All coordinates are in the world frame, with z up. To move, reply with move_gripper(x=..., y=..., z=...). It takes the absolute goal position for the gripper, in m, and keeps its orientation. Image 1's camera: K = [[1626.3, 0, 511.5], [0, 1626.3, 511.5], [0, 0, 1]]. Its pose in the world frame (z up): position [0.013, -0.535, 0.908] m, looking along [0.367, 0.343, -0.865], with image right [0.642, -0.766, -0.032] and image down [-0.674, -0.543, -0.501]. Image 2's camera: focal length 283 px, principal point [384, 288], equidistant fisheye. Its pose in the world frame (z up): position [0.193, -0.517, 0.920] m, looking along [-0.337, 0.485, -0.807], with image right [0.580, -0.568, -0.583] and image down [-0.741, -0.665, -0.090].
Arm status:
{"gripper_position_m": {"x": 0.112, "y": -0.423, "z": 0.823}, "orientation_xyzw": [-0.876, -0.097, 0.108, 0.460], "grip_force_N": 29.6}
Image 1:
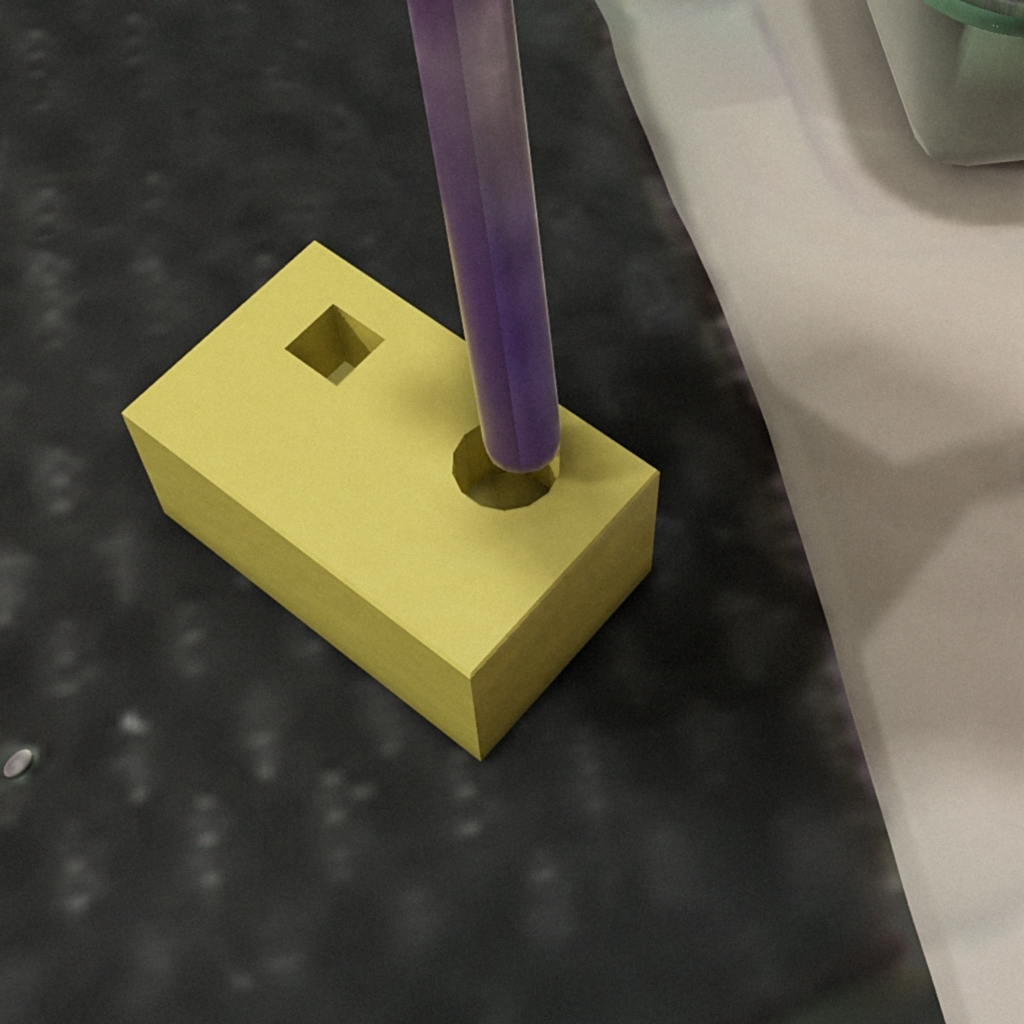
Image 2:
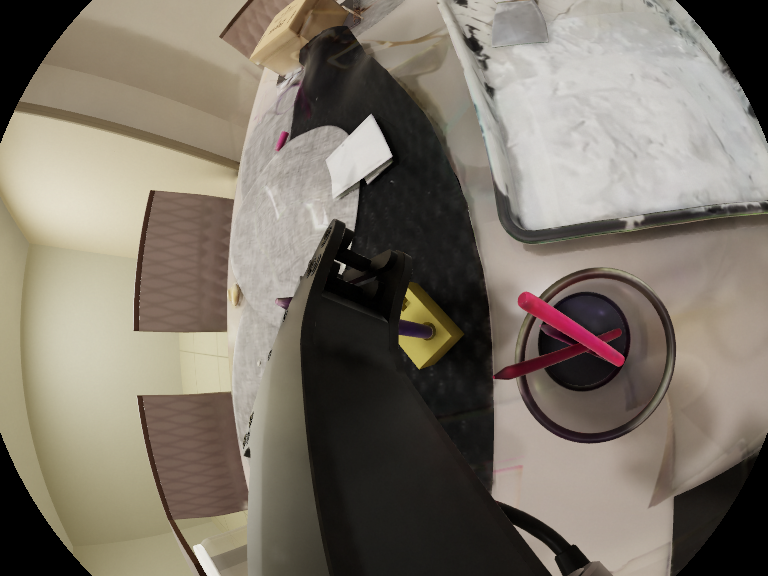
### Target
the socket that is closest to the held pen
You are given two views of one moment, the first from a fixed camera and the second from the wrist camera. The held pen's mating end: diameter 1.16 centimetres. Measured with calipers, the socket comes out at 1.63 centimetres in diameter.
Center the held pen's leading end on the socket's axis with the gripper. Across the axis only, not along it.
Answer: move_gripper(x=0.111, y=-0.421, z=0.823)
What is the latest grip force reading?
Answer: 29.6 N
